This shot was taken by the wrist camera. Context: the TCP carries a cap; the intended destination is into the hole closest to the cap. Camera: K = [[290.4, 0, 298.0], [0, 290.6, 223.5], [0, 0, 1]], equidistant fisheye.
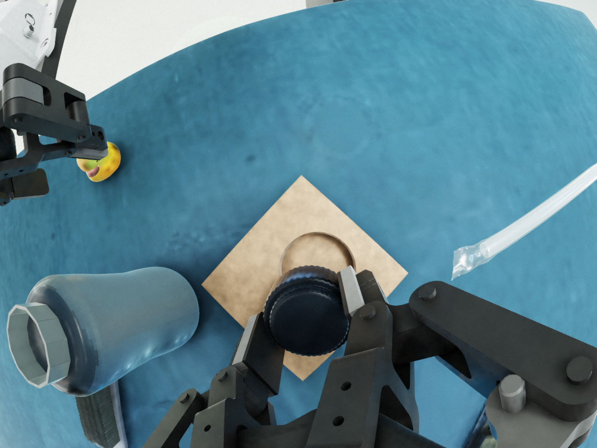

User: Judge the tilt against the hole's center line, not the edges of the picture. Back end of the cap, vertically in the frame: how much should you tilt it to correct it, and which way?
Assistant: 18°, up

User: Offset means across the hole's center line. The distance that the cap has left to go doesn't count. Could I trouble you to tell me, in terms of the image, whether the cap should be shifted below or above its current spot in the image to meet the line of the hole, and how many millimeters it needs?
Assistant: Above, 15.4 mm

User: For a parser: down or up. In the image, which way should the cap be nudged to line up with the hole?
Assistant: up

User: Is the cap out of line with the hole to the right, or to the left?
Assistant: left
